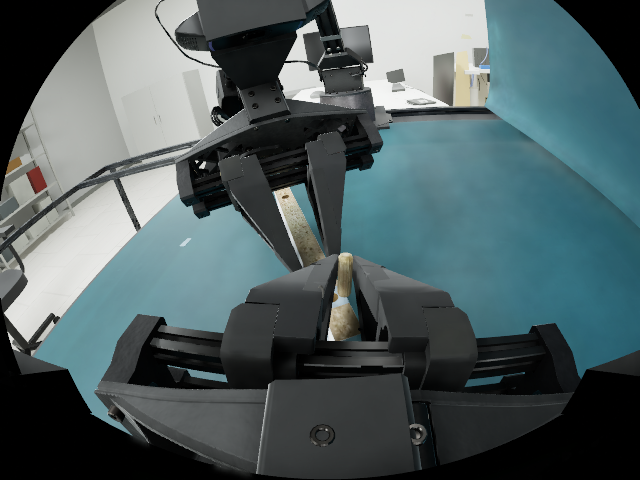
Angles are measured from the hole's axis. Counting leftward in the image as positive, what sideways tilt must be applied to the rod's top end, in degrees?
11°
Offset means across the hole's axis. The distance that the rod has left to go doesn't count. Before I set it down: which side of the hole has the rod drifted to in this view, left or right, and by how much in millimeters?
Right, 7.4 millimeters
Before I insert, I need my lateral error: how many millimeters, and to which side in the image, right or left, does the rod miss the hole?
7.4 mm, right
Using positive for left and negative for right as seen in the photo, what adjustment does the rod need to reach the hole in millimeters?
+7.4 mm
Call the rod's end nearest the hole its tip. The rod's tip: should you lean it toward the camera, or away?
away
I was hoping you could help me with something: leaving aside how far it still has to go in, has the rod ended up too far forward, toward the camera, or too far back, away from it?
forward
